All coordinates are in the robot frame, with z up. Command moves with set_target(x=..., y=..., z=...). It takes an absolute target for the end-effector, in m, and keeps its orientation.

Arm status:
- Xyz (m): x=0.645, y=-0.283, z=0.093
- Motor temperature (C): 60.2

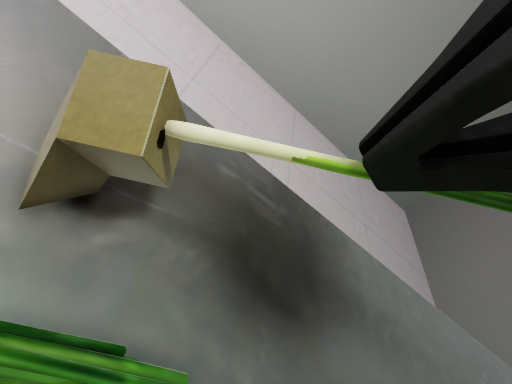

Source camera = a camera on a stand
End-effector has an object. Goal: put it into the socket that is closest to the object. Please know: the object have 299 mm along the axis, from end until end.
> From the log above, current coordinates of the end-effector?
x=0.645, y=-0.283, z=0.093
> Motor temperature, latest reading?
60.2 C
